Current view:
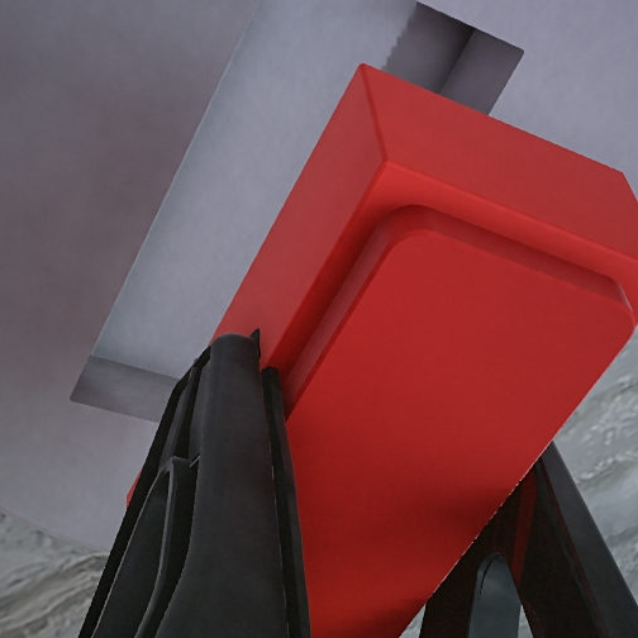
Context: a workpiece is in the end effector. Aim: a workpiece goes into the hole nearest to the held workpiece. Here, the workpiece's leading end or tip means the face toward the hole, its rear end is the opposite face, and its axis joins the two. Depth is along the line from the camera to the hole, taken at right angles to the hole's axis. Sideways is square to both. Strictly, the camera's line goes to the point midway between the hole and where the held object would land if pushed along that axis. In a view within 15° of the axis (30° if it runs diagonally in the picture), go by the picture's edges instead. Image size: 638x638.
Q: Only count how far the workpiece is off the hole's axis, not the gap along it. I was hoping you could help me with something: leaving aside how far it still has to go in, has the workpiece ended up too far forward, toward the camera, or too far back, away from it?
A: forward

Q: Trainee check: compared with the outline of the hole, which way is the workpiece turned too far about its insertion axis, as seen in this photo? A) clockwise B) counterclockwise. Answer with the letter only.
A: B

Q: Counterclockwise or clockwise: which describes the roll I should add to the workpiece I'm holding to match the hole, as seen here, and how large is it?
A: Clockwise, 3°.

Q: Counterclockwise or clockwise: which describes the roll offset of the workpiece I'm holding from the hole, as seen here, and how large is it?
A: Counterclockwise, 3°.

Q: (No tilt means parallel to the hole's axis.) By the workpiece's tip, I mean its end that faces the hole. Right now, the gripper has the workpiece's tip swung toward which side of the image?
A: Right

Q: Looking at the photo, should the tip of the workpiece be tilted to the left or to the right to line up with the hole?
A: To the left.

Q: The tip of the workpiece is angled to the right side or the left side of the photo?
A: It is angled to the right side.
